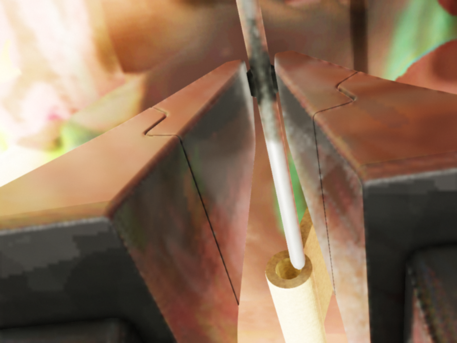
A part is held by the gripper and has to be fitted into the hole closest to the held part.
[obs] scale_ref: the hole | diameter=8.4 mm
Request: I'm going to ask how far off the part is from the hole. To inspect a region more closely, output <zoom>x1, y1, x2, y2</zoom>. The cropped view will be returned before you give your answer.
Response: <zoom>240, 200, 360, 320</zoom>
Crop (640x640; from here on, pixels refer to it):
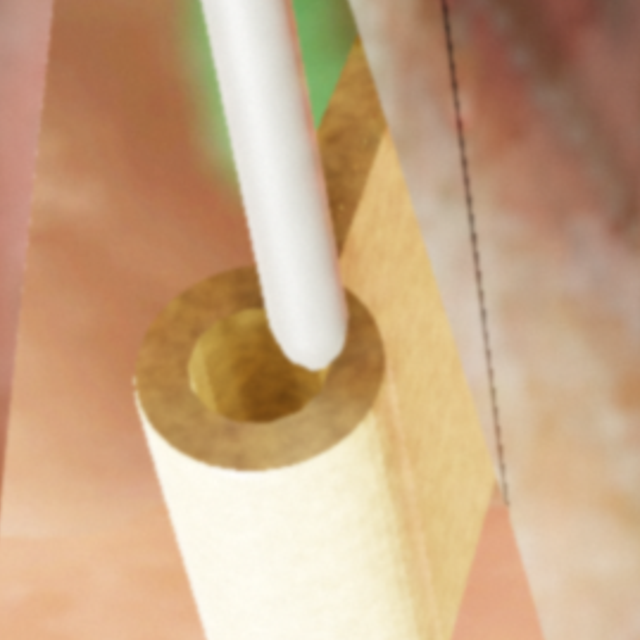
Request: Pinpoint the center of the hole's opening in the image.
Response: [258, 364]
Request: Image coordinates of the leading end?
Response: [316, 359]
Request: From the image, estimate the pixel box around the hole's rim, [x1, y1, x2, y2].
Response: [188, 308, 329, 422]
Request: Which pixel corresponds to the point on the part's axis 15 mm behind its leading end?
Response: [283, 188]
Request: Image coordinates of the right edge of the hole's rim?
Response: [328, 349]
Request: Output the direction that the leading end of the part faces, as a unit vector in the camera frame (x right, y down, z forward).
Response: [0.21, 0.74, 0.64]
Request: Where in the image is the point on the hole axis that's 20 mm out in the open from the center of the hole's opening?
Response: [204, 143]
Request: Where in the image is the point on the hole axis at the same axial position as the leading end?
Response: [253, 341]
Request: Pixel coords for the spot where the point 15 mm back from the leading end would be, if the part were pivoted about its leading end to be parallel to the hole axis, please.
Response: [280, 192]
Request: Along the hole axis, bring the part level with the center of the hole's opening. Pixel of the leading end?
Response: [321, 382]
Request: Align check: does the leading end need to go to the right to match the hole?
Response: no
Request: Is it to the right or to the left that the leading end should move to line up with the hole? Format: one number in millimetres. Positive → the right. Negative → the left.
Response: -3.3
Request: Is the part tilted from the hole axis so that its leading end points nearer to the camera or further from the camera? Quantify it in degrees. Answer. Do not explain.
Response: 0.9° nearer
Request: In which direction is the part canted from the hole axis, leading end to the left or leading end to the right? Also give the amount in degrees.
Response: 0.9° left
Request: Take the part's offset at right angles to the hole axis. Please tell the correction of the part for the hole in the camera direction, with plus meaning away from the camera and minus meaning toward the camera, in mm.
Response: +2.2 mm
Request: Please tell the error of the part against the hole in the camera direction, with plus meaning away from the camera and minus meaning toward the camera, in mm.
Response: -2.2 mm
